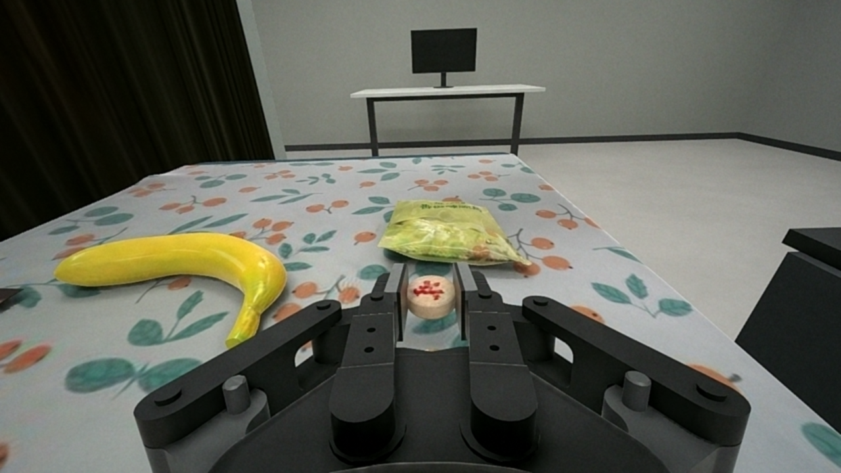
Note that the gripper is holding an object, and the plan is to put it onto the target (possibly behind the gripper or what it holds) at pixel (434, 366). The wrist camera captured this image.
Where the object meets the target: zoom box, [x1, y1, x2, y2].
[350, 220, 530, 400]
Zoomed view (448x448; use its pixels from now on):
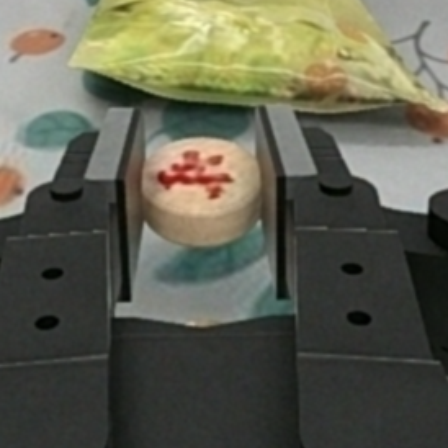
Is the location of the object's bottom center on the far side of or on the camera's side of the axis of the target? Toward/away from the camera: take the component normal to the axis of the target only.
far side
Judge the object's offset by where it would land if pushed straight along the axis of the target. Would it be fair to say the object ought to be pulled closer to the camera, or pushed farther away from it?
pulled
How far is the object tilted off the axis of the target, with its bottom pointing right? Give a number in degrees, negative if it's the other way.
1
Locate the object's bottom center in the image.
(202, 208)
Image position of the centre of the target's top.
(208, 364)
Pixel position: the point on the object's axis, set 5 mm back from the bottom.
(201, 188)
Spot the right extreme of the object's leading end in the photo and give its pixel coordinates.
(263, 207)
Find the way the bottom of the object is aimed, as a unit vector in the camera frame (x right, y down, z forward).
[0.04, 0.89, 0.46]
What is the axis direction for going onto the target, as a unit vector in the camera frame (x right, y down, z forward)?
[0.03, 0.88, 0.47]
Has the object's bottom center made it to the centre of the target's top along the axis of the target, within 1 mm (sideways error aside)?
no
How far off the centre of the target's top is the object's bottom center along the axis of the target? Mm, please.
28 mm
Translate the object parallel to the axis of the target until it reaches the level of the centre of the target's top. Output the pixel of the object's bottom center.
(203, 308)
